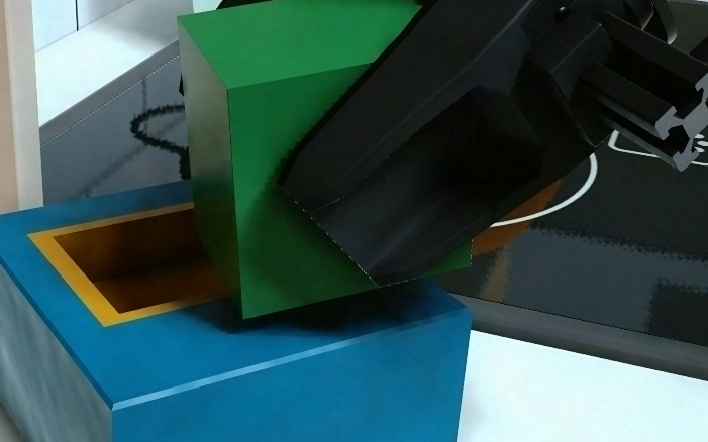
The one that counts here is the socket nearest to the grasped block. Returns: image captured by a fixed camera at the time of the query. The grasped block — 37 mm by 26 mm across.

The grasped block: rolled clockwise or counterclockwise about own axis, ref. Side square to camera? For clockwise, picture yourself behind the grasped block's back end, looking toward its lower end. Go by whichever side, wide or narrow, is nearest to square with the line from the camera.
counterclockwise
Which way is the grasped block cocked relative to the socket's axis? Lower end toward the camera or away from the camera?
away
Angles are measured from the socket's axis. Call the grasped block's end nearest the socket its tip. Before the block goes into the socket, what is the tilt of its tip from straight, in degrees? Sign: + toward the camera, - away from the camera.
-7°
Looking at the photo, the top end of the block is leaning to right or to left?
left
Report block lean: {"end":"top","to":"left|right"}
{"end":"top","to":"left"}
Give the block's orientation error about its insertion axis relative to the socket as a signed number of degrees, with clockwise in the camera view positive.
11°
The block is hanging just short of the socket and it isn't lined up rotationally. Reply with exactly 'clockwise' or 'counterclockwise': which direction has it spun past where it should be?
clockwise
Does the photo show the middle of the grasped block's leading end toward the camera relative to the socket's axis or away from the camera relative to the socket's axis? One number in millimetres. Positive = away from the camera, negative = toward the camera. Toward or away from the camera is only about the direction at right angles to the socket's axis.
-11.8
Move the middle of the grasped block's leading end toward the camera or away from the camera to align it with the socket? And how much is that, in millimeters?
away, 11.8 mm
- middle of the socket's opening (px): [195, 248]
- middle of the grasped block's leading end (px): [329, 248]
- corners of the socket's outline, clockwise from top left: [51, 236], [257, 195], [341, 261], [119, 313]
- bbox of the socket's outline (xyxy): [51, 195, 341, 313]
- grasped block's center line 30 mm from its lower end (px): [326, 77]
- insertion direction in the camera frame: [-0.04, 0.89, 0.46]
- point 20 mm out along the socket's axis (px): [195, 139]
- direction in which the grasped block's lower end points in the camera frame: [0.04, 0.83, 0.56]
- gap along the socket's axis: 7.0 mm
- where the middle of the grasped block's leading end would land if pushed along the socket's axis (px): [327, 286]
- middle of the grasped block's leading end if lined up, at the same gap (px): [195, 211]
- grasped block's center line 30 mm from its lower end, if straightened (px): [340, 68]
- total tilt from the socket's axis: 8 degrees
